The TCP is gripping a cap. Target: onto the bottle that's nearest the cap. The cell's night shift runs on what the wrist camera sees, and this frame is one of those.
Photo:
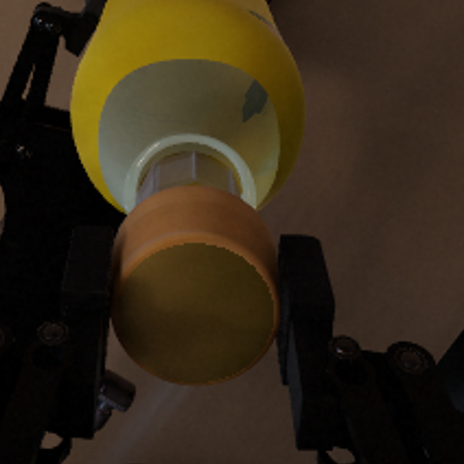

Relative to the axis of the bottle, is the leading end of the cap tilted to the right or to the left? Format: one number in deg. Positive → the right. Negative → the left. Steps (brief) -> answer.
Leading end at (193, 258)
10 mm back along its center line: (194, 291)
If it were straight, that would be at (195, 290)
The difference has a component of 0.1 px to the left
At about 5.5 px/mm, that's 0.1 / 5.5 = 0.0 mm
Its tail end leans asin(0.0 / 10) = 0° that way
Answer: 0

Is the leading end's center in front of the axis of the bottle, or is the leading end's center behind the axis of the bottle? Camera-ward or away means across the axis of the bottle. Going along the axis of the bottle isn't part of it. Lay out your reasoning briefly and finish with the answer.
Leading end at (193, 258), bottle at (190, 228)
Gap along the axis ≈ 31.4 mm
Pushed straight on, it lands at (191, 177)
Its miss has a component of 51.8 px toward the viewer
Scale that way ≈ 4.07 px/mm
Offset = 51.8 / 4.07 = 12.7 mm
Answer: in front

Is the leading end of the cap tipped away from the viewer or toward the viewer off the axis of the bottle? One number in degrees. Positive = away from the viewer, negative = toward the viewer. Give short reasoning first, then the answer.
Leading end at (193, 258)
10 mm back along its center line: (194, 291)
If it were straight, that would be at (195, 290)
The difference has a component of 0.7 px away from the viewer
At about 4.98 px/mm, that's 0.7 / 4.98 = 0.1 mm
Its tail end leans asin(0.1 / 10) = 1° that way, so its leading end points toward the viewer
Answer: -1
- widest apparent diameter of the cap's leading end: 164 px
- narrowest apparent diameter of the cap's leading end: 147 px
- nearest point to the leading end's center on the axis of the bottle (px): (193, 318)
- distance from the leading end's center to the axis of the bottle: 12.7 mm
